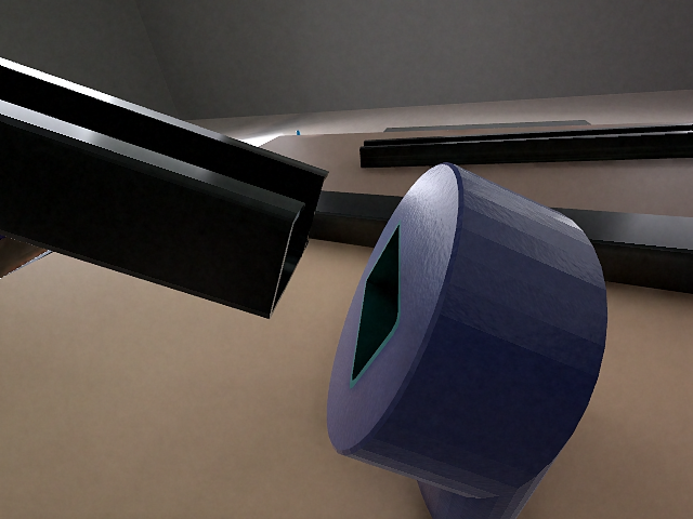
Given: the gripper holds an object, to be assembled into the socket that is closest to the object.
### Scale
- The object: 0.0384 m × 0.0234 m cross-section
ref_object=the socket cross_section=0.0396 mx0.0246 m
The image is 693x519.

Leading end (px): (303, 235)
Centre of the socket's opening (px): (377, 295)
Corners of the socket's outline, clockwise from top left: (399, 223), (398, 322), (350, 384), (366, 280)
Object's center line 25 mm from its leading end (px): (200, 200)
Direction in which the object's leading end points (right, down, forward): [0.95, 0.31, 0.06]
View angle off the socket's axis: 76°
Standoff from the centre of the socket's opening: 23.7 mm
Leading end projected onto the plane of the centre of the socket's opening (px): (394, 272)
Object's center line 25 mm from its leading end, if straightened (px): (200, 193)
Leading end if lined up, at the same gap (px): (294, 262)
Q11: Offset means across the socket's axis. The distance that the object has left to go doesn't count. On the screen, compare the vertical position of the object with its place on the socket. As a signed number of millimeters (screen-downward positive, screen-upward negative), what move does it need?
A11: +7.0 mm
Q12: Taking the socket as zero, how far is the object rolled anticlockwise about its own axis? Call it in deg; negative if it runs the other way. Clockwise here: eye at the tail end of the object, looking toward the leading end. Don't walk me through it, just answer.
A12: 8
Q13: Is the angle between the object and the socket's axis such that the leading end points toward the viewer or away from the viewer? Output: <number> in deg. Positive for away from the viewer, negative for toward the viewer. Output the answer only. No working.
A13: -2
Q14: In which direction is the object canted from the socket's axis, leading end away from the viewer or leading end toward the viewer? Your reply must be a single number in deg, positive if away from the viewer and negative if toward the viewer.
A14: -2
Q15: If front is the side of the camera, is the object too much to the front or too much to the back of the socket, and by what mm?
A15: Too much to the front, 7.7 mm.
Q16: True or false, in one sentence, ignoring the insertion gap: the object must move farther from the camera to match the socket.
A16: True, it must move farther from the camera.
